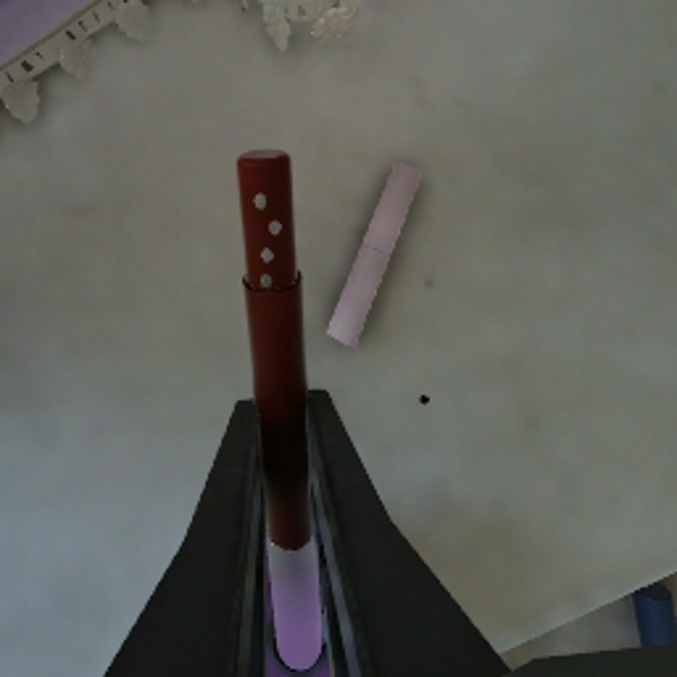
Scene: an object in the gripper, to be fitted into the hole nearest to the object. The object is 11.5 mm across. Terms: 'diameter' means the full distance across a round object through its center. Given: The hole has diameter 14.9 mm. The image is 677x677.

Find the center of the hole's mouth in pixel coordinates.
(298,632)
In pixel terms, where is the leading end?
(299,641)
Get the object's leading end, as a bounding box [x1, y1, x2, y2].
[276, 613, 321, 671]
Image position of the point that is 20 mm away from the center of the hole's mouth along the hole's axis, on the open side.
(294,587)
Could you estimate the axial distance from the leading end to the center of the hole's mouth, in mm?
3.4 mm
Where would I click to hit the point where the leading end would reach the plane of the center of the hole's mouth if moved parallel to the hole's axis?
(300,648)
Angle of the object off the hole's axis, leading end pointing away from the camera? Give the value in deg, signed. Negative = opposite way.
-4
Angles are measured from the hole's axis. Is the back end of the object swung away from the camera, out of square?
Yes
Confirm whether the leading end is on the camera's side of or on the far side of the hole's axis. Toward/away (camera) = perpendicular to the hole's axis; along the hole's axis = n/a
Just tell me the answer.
Camera's side
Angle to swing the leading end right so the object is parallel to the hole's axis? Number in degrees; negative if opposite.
1
